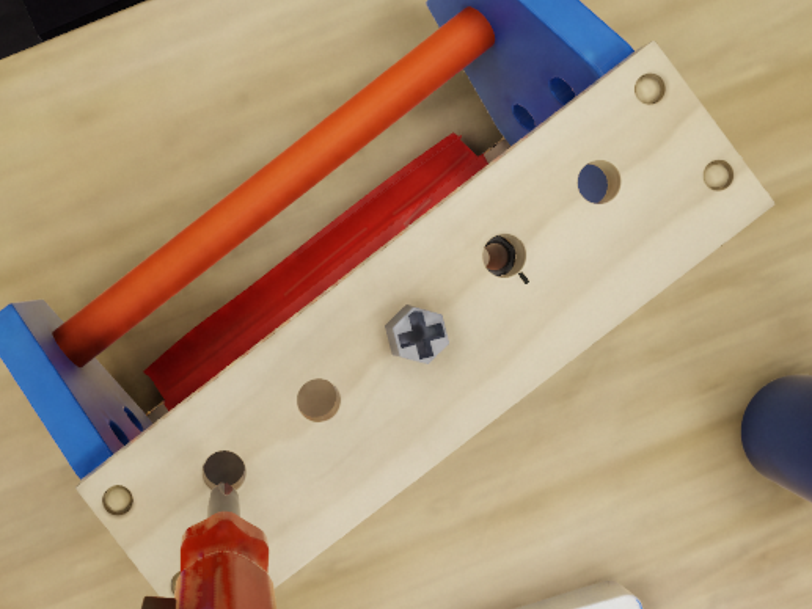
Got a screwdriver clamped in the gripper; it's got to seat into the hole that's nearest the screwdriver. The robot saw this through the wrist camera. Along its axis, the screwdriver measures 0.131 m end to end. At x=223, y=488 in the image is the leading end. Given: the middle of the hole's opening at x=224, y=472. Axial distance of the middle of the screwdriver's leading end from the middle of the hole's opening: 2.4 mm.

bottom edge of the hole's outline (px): x=224, y=493
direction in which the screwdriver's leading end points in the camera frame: [-0.01, -0.13, 0.99]
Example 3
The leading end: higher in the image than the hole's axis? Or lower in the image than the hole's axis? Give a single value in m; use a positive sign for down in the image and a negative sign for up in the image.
0.0048
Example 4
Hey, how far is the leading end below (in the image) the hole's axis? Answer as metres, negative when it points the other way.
0.0048
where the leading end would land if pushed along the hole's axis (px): x=223, y=486
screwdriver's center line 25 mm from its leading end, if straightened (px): x=224, y=509
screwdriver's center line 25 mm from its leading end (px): x=223, y=516
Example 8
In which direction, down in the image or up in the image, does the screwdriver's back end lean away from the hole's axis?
down
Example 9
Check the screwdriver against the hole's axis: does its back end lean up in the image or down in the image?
down
